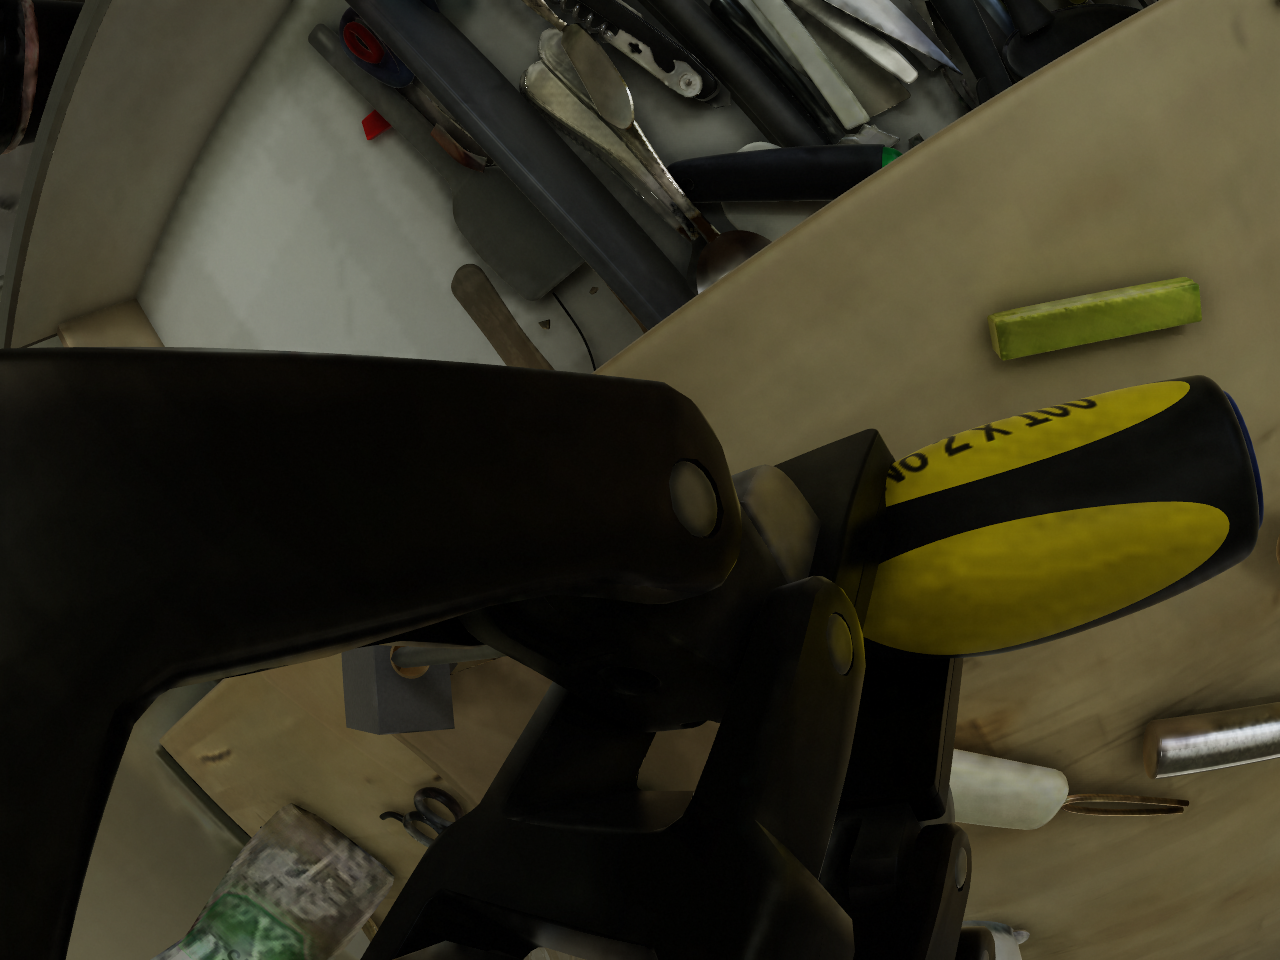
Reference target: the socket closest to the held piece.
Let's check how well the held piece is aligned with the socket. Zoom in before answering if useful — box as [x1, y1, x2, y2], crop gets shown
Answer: [320, 580, 440, 700]
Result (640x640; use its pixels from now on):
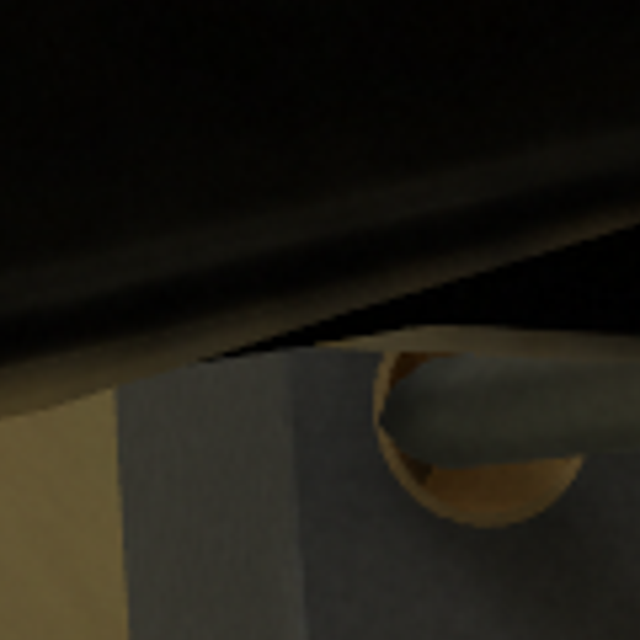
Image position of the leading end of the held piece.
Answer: [390, 420]
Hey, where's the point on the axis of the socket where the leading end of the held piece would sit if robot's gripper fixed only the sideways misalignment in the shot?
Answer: [493, 408]
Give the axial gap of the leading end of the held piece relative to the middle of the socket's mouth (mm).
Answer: 2
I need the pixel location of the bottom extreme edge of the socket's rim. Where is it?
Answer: [497, 513]
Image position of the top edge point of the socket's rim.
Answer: [470, 304]
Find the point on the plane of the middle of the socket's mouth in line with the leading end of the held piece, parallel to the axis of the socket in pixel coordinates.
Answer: [381, 421]
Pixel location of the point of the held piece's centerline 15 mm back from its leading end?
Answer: [512, 404]
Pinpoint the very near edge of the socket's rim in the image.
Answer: [386, 419]
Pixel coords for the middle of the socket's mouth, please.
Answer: [483, 409]
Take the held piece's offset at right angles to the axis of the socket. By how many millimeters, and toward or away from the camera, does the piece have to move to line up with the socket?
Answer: 6 mm away from the camera.
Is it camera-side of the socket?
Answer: Yes.
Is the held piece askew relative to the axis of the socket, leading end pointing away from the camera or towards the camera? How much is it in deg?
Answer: 6 deg towards
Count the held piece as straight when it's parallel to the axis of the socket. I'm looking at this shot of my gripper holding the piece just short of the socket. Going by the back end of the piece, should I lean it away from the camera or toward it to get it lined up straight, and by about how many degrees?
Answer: Toward the camera, 6°
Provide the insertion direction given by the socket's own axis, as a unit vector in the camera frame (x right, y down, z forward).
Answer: [-0.66, 0.27, 0.70]
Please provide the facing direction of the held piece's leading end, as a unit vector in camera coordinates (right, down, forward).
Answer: [-0.73, 0.28, 0.62]
